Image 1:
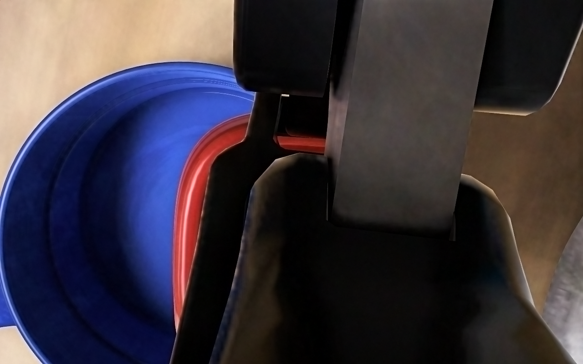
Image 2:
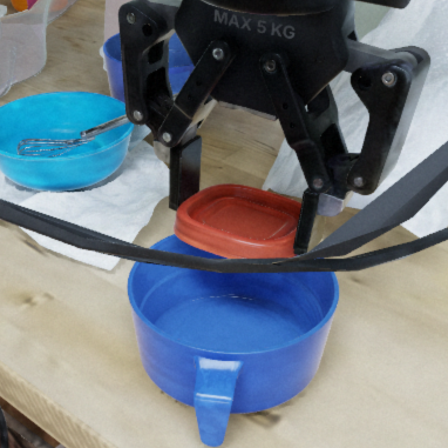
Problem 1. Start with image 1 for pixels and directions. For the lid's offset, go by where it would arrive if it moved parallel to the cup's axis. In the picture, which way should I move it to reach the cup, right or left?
left
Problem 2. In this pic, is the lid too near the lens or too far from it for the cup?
Too near
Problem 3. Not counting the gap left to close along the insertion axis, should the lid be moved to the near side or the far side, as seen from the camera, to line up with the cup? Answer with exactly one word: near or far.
far
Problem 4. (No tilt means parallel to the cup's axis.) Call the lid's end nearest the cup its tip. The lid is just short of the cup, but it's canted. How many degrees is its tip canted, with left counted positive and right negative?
+9°
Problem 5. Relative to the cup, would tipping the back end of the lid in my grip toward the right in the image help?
No
